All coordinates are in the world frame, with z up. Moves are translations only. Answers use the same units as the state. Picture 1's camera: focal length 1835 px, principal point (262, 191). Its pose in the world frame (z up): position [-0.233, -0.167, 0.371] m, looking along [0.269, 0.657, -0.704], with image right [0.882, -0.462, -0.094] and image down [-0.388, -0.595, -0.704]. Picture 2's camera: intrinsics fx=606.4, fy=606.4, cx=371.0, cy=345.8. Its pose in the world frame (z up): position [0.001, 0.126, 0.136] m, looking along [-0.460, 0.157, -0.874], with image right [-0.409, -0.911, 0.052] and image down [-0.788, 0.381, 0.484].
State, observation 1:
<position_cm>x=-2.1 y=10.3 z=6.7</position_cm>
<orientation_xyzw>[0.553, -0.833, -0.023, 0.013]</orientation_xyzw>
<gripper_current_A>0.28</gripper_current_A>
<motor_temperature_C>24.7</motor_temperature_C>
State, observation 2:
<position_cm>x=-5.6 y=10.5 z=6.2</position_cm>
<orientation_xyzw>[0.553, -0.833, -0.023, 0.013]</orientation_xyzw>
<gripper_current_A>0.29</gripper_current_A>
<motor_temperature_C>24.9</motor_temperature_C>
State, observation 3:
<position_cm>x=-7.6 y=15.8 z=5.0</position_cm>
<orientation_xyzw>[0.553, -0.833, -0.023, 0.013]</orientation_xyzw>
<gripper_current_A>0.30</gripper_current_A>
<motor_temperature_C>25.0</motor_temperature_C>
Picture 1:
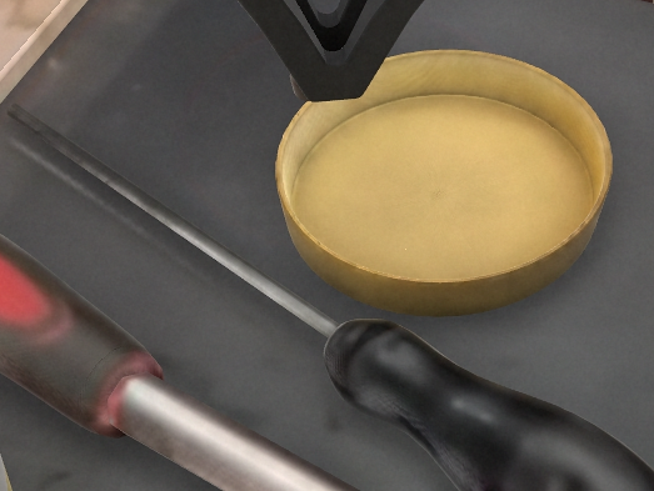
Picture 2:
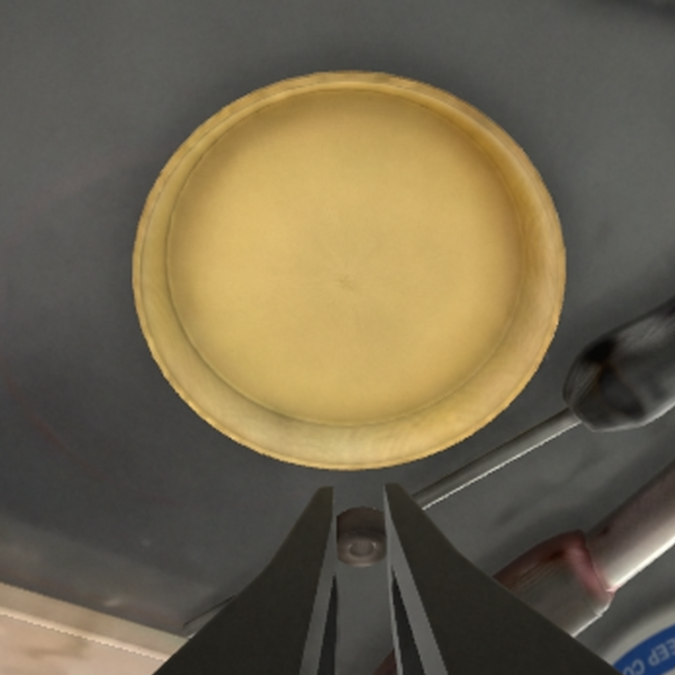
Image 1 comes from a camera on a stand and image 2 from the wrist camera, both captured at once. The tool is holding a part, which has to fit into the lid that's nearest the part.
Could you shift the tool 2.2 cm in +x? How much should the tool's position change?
x=2.2 y=0.0 z=0.0
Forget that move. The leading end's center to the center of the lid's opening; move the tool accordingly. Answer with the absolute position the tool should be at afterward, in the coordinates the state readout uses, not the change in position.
x=-4.6 y=14.5 z=1.9
